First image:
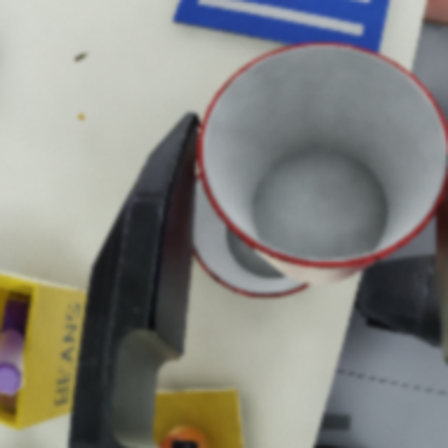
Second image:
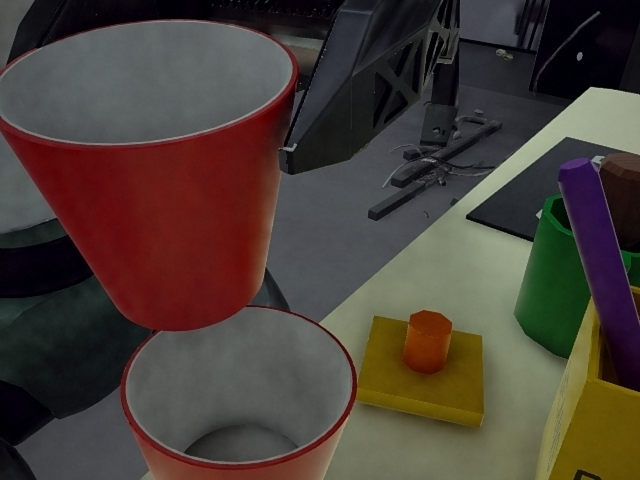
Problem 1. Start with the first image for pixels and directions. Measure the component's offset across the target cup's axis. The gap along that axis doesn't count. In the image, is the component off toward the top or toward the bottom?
Bottom
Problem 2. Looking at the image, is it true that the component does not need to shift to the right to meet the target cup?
Yes
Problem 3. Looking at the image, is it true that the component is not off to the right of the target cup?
No
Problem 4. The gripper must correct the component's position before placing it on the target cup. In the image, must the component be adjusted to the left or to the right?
To the left
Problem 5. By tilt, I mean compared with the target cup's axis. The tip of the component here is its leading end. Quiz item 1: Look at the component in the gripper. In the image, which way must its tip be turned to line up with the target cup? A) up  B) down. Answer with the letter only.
A
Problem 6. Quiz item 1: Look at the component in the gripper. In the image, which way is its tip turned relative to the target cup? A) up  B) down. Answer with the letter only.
B
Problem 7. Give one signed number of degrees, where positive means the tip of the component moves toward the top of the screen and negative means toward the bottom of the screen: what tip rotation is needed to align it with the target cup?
10.9
